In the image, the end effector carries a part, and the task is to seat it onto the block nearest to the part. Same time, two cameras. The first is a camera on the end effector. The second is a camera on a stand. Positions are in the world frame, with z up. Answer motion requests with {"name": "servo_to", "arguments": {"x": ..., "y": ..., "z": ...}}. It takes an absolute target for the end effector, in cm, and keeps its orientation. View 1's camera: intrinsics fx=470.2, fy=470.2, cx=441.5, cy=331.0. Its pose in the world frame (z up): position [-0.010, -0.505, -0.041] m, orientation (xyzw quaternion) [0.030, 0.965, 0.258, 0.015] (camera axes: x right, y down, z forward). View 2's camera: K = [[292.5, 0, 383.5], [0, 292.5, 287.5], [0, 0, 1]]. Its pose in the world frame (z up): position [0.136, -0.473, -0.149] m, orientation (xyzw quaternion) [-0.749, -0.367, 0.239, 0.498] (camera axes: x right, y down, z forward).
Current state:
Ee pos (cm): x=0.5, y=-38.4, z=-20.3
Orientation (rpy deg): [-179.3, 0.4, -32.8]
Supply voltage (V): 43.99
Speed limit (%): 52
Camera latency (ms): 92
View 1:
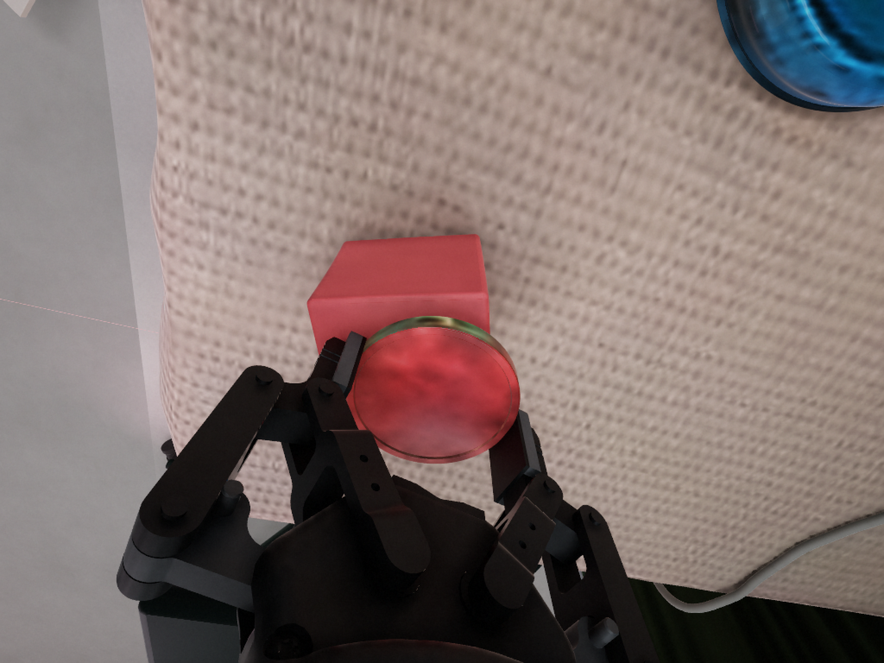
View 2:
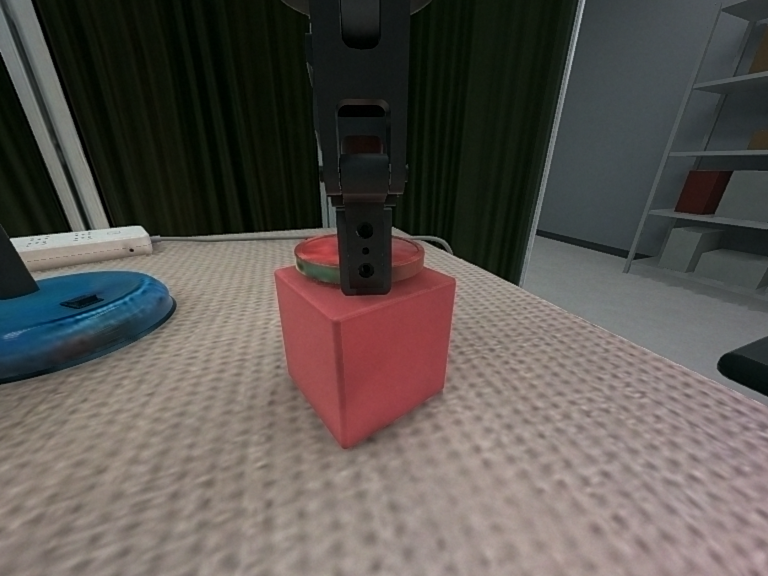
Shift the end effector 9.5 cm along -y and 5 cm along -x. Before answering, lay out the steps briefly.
Now at x=0.5, y=-38.4, z=-20.3
Move by x=-5.0, y=-9.5, z=0.0
x: 0.5 - 5.0 = -4.5
y: -38.4 - 9.5 = -47.9
z: -20.3 + 0.0 = -20.3
=> {"name": "servo_to", "arguments": {"x": -4.5, "y": -47.9, "z": -20.3}}
